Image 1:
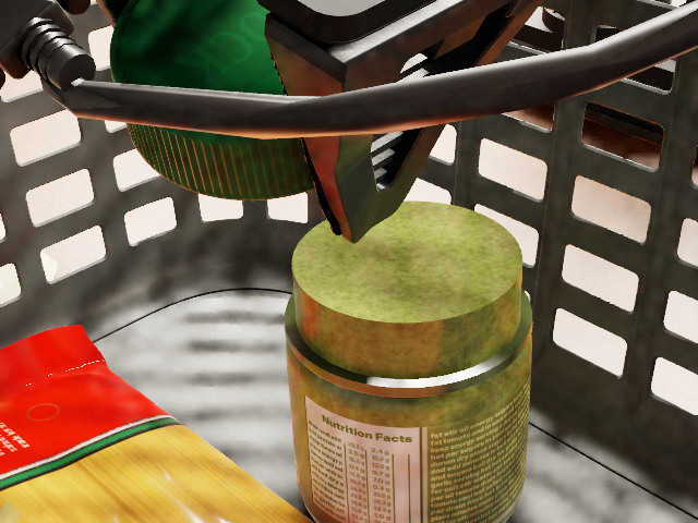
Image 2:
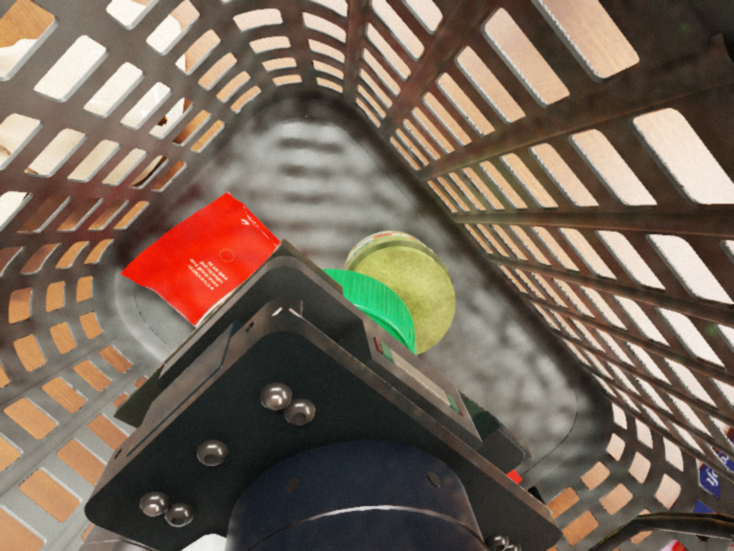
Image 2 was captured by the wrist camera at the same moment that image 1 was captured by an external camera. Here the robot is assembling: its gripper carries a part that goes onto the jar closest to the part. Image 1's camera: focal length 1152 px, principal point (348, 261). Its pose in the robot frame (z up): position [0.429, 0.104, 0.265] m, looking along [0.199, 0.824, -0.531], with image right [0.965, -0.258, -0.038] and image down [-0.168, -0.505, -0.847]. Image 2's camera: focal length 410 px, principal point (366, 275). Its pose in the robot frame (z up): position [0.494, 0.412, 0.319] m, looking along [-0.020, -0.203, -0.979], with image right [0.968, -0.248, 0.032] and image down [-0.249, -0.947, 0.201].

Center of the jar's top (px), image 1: (406, 256)
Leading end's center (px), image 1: (265, 93)
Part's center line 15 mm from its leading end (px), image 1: (256, 46)
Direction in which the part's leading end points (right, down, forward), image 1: [0.09, 0.59, 0.80]
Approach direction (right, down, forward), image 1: [0.04, 0.85, 0.53]
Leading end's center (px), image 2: (335, 335)
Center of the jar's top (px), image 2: (400, 305)
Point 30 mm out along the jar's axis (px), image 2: (407, 323)
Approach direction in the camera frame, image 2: [-0.03, -0.20, 0.98]
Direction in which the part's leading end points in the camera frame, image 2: [0.02, -0.54, 0.84]
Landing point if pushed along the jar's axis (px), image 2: (339, 305)
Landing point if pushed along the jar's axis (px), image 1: (279, 260)

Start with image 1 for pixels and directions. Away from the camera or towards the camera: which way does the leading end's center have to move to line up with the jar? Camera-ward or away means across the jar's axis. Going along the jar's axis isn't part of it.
Towards

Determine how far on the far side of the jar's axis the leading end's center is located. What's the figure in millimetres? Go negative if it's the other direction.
+1

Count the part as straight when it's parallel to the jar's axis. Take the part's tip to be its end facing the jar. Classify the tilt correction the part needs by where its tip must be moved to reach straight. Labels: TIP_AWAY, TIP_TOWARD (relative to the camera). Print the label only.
TIP_TOWARD

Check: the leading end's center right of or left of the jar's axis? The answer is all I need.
Left

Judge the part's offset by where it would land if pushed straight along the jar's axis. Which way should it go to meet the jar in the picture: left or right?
Right

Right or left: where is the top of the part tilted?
left

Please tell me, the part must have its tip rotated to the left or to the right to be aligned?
To the left.

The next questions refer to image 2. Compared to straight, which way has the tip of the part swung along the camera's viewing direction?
Toward the camera

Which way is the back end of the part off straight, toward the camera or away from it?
Away from the camera, by 21°.

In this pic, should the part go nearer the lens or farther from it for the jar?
Farther
